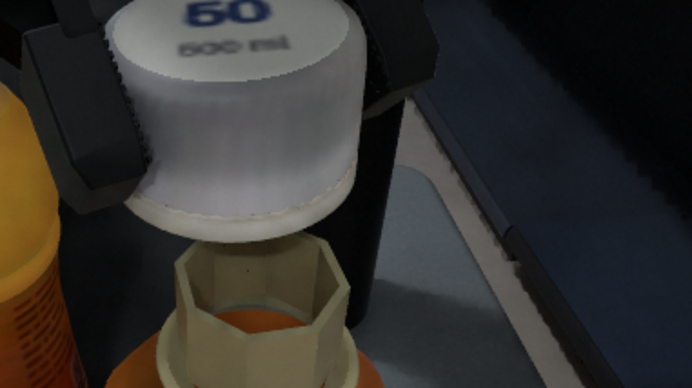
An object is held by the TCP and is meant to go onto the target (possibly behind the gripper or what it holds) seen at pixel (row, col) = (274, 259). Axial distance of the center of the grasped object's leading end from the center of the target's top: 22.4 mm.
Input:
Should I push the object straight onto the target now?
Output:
Not yet. Shift the object 4.6 mm right. Then slide it straight on.
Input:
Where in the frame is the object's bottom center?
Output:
(231, 163)
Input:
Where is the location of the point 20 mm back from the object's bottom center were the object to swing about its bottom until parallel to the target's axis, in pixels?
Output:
(233, 30)
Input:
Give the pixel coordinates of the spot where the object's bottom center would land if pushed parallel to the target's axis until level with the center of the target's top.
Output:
(229, 278)
